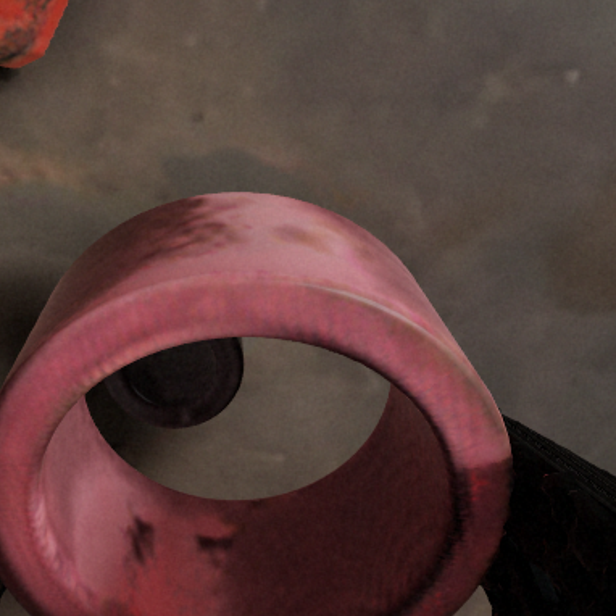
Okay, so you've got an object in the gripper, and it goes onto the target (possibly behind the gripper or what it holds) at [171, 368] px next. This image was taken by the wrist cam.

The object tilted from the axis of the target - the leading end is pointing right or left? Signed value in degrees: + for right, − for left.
0
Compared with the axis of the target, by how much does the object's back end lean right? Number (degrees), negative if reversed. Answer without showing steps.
0
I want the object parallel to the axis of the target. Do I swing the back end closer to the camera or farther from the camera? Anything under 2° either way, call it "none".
closer
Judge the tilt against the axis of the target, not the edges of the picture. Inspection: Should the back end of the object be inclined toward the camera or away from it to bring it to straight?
The back end should be inclined 5° toward the camera.
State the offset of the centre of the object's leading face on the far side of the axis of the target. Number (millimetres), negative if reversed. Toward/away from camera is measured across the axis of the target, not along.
-4.2
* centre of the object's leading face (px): [236, 378]
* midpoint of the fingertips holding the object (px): [238, 437]
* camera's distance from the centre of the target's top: 12.0 cm
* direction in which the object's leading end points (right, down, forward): [0.00, -0.33, 0.94]
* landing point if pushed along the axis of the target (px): [234, 351]
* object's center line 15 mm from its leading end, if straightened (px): [238, 433]
